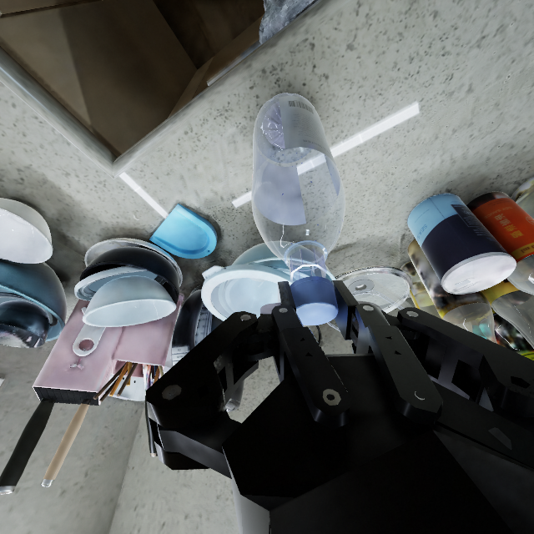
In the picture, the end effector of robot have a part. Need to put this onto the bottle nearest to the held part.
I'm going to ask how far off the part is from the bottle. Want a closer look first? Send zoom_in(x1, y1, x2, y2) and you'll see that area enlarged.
zoom_in(250, 240, 350, 340)
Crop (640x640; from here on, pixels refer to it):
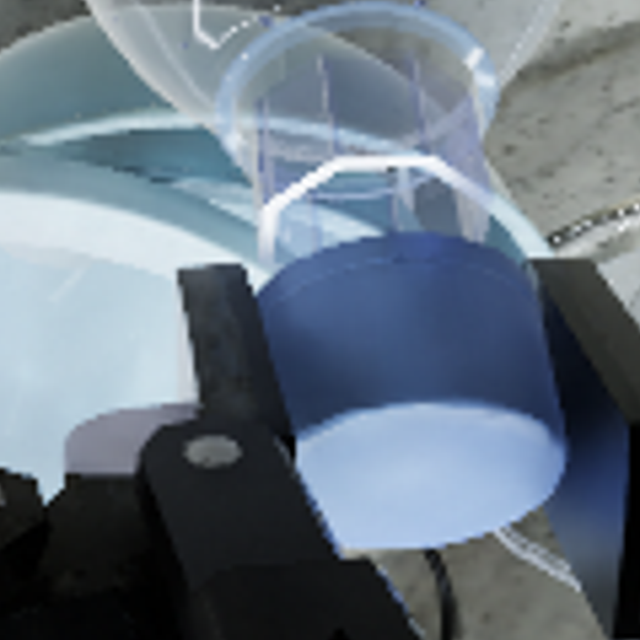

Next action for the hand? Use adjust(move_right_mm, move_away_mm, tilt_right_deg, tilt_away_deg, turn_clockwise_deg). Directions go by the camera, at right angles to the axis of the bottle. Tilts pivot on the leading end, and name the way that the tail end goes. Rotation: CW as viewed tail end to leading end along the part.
adjust(-0.1, -5.6, 0, -1, 0)
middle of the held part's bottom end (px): [387, 320]
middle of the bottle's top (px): [374, 232]
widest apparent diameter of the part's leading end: 298 px
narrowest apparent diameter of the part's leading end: 165 px
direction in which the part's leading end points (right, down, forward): [-0.02, -0.77, 0.64]
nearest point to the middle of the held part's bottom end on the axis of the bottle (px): [382, 288]
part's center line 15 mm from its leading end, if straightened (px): [407, 448]
